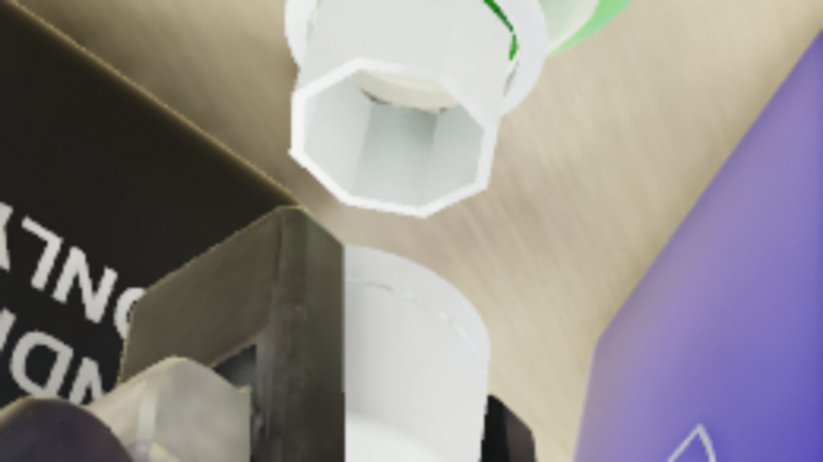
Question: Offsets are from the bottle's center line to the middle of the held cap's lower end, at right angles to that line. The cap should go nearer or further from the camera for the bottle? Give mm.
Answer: Nearer, 5.2 mm.
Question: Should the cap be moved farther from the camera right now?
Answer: No
